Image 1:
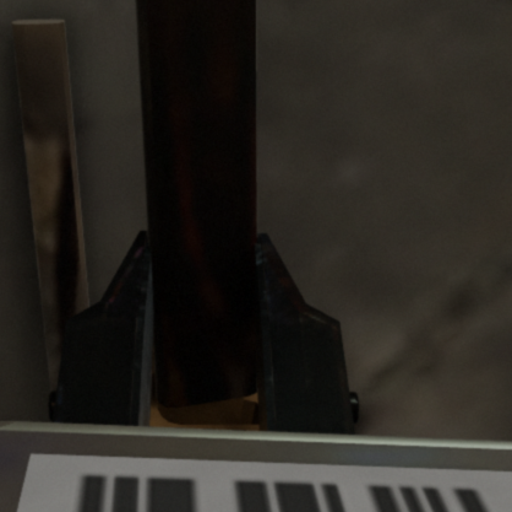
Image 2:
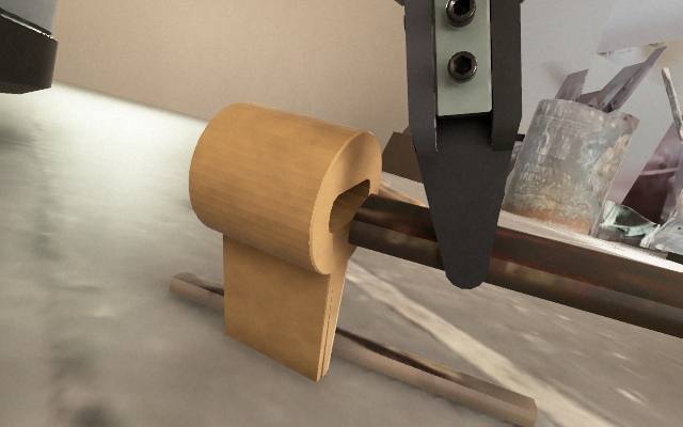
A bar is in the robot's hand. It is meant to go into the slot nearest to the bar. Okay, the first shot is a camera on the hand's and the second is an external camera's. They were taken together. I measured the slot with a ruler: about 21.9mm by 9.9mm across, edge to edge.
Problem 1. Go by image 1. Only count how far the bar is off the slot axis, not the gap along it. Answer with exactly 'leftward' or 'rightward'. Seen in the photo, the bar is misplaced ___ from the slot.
leftward
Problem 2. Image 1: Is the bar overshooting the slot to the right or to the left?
left
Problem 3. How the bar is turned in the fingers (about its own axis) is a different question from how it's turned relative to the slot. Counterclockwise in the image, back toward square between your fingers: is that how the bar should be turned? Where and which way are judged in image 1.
No
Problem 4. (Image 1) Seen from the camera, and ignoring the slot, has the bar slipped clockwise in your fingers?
No
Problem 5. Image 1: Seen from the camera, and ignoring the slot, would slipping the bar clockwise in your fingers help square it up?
Yes
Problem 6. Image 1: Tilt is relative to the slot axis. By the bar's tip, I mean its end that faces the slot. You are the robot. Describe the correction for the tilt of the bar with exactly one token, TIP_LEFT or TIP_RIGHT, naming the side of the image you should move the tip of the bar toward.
TIP_LEFT
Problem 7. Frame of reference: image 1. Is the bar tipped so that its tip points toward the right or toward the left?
Its tip points toward the right.
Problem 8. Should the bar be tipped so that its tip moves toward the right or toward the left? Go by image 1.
Its tip should move toward the left.
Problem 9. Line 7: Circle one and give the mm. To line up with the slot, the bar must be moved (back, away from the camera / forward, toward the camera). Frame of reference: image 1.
Forward, toward the camera, 2 mm
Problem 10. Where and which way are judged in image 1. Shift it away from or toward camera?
Toward
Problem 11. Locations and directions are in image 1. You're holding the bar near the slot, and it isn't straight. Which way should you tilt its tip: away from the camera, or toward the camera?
toward
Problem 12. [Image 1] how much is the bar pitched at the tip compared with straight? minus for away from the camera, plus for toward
-2.8°
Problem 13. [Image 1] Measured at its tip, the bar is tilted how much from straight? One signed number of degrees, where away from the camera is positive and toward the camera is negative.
+2.8°
